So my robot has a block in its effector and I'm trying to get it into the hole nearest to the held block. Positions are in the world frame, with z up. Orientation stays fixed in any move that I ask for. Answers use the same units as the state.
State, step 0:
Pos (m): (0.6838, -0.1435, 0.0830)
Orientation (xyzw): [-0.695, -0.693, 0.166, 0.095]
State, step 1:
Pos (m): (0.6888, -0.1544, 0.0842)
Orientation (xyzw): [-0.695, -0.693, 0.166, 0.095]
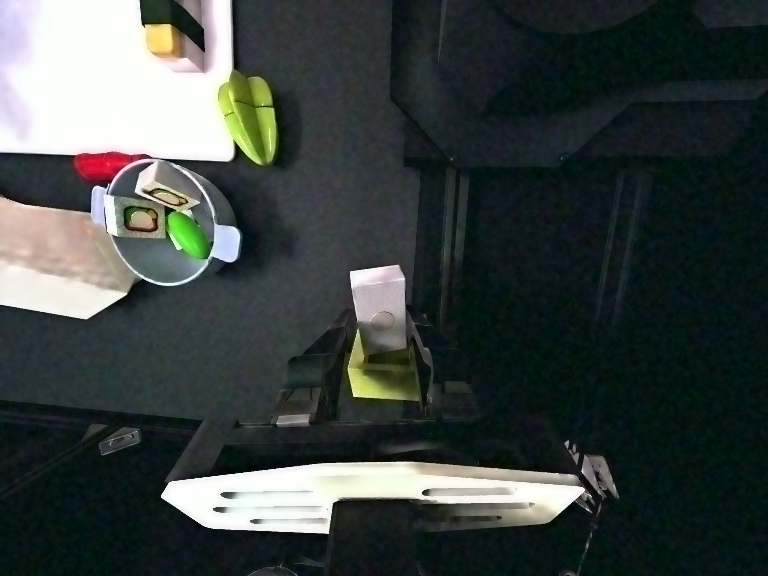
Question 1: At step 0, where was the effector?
(0.6838, -0.1435, 0.0830)

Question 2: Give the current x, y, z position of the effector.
(0.6888, -0.1544, 0.0842)
